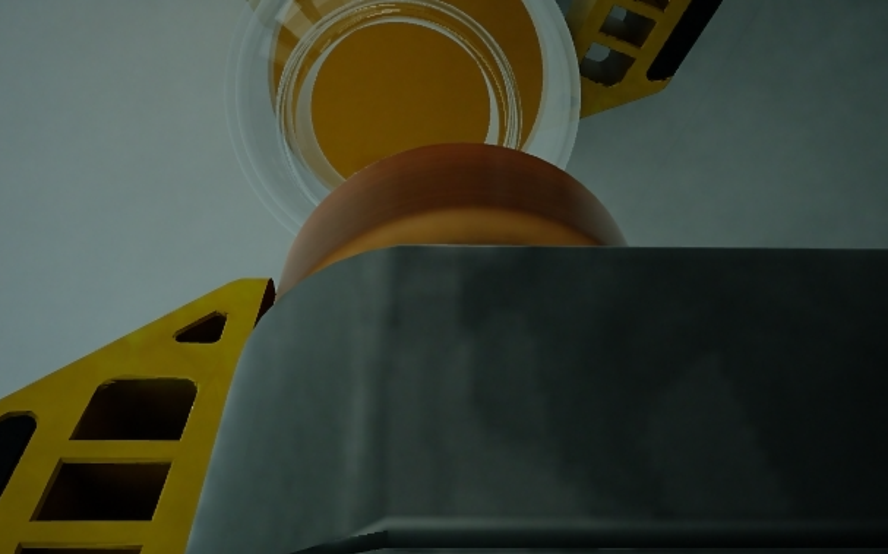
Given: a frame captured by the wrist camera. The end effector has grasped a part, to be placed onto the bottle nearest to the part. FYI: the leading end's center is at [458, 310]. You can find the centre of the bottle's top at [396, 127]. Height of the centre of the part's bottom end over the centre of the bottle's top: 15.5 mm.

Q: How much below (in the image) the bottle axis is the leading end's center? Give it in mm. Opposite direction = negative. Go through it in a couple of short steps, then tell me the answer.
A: Leading end at [458, 310], bottle at [396, 127]
Gap along the axis ≈ 15.5 mm
Pushed straight on, it lands at [455, 279]
Its miss has a component of 152.1 px down in the image
Scale that way ≈ 6.54 px/mm
Offset = 152.1 / 6.54 = 23.3 mm
So: 23.3

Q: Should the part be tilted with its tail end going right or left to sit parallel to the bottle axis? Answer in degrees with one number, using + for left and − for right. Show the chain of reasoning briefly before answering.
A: Leading end at [458, 310]
10 mm back along its center line: [462, 345]
If it were straight, that would be at [461, 334]
The difference has a component of 1.5 px right
At about 7.73 px/mm, that's 1.5 / 7.73 = 0.2 mm
Its tail end leans asin(0.2 / 10) = 1° that way, so its leading end points left
So: 1

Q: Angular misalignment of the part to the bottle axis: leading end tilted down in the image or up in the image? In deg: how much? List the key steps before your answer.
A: Leading end at [458, 310]
10 mm back along its center line: [462, 345]
If it were straight, that would be at [461, 334]
The difference has a component of 11.4 px down in the image
At about 7.29 px/mm, that's 11.4 / 7.29 = 1.6 mm
Its tail end leans asin(1.6 / 10) = 9° that way, so its leading end points up in the image
So: 9° up

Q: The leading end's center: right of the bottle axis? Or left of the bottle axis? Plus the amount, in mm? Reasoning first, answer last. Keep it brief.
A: Leading end at [458, 310], bottle at [396, 127]
Gap along the axis ≈ 15.5 mm
Pushed straight on, it lands at [455, 279]
Its miss has a component of 57.8 px right
Scale that way ≈ 6.66 px/mm
Offset = 57.8 / 6.66 = 8.7 mm
So: 8.7 mm right

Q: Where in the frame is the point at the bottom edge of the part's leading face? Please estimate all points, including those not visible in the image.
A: [457, 457]

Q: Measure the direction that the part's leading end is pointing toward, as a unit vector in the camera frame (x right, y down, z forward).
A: [-0.04, -0.44, 0.90]

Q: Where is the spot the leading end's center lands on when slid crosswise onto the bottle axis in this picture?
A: [393, 143]

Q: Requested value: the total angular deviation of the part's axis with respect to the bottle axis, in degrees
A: 9
